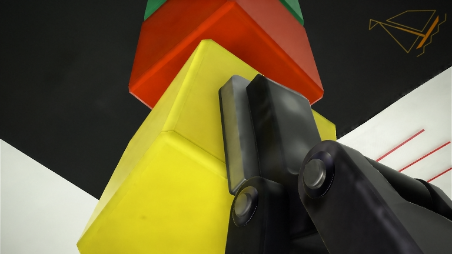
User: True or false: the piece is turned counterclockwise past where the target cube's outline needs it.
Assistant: True
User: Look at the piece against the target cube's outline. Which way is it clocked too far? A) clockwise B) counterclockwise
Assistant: B
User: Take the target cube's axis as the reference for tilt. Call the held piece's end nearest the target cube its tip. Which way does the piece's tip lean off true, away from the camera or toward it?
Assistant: Away
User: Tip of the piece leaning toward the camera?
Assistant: No
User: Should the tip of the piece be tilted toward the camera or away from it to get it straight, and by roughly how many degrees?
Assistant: Toward the camera, 5°
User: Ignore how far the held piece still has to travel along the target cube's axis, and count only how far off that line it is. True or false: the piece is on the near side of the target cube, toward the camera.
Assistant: False
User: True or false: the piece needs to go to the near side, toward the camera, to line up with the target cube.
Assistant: True
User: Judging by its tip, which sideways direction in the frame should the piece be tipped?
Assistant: Left
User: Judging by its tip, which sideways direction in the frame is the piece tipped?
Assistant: Right
